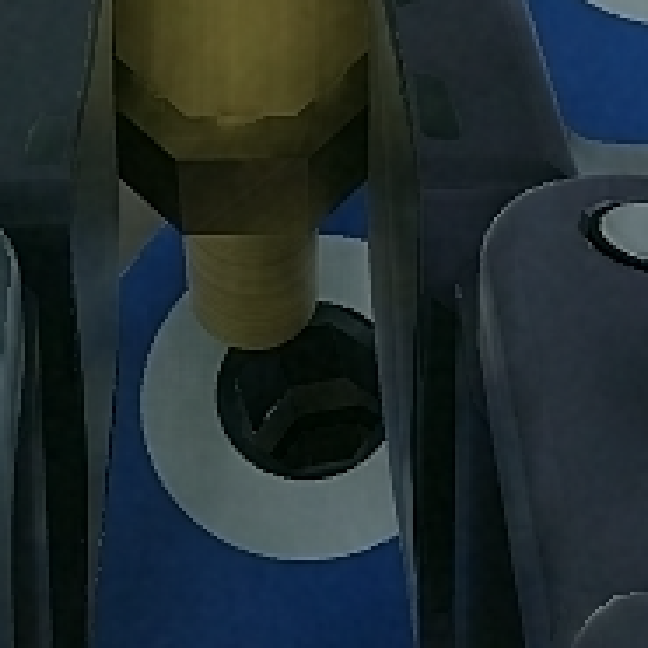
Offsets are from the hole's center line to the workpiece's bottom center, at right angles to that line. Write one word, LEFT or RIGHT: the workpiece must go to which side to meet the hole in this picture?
RIGHT

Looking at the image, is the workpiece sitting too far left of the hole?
Yes

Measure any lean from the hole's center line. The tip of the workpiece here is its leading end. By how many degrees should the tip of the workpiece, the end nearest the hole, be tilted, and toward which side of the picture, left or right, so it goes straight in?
7° to the right

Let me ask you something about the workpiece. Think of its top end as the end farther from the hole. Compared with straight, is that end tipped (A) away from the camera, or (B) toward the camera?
B

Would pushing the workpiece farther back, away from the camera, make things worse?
Yes

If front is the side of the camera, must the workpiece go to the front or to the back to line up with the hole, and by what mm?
To the front, 4.9 mm.
